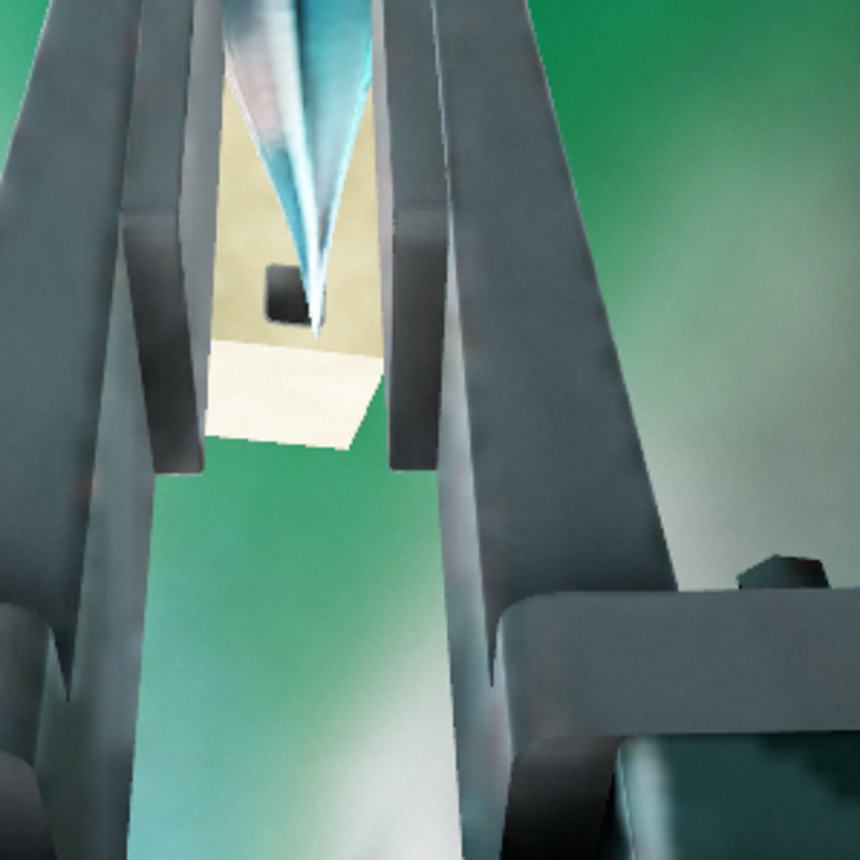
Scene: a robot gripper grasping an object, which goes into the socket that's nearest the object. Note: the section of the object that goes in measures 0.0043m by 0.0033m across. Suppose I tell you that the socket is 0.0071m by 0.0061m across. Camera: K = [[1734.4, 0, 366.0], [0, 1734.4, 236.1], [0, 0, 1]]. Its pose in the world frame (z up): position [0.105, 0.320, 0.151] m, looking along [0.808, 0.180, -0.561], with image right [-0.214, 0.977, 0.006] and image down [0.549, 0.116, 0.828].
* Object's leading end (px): (314, 325)
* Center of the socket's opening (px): (294, 295)
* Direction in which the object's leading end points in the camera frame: [0.00, 0.55, 0.83]
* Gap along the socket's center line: 8 mm
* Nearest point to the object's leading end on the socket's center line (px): (308, 257)
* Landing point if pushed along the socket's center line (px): (300, 362)
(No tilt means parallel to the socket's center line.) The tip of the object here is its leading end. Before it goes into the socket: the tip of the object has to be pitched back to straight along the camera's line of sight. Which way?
Toward the lens
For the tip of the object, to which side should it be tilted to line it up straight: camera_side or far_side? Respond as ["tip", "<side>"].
["tip", "camera_side"]
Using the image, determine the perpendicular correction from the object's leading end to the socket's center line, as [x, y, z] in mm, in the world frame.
[0.0, -0.8, -8.3]
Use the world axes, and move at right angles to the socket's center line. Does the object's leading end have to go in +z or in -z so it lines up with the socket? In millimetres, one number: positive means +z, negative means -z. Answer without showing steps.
-8
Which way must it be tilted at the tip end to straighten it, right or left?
left
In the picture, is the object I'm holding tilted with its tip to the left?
No
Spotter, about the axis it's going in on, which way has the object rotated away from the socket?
Counterclockwise
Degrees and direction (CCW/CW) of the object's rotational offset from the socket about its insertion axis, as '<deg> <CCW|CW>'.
11 CCW
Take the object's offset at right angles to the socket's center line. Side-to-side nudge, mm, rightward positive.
-3 mm
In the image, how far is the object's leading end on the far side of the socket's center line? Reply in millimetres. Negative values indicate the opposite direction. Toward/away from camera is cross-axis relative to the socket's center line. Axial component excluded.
-8
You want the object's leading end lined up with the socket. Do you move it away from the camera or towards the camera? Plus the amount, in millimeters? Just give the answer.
Away, 8 mm
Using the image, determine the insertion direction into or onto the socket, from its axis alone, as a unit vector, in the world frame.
[1.00, 0.00, 0.00]
